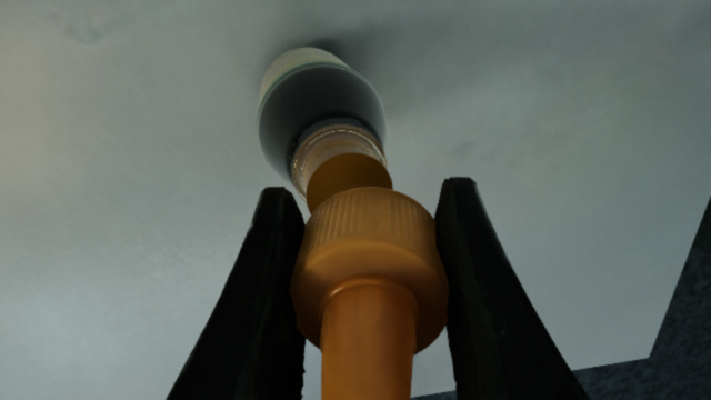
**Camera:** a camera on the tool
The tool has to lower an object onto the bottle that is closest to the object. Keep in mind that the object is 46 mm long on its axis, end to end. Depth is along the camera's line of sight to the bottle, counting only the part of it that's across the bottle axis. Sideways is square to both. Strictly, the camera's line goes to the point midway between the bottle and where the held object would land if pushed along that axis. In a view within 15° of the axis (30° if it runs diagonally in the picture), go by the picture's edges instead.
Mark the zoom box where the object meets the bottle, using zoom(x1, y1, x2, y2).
zoom(190, 40, 550, 400)
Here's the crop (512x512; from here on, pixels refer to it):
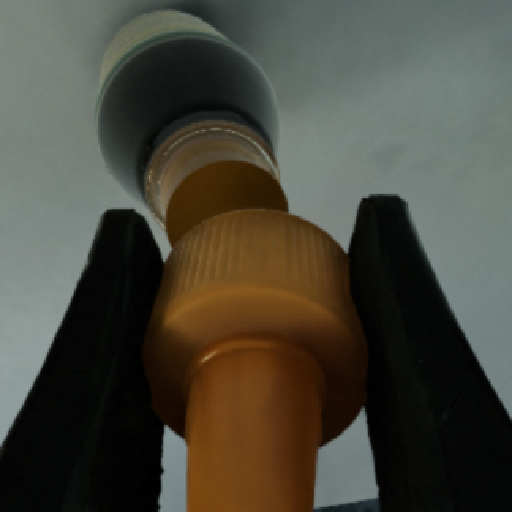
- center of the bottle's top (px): [227, 220]
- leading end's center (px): [258, 296]
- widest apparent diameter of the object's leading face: 198 px
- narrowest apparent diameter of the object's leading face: 164 px
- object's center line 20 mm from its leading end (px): [254, 387]
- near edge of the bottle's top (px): [204, 165]
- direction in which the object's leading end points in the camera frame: [0.06, -0.47, 0.88]
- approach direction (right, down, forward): [-0.18, -0.41, 0.89]
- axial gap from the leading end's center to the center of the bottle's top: 29.8 mm
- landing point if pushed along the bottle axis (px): [226, 219]
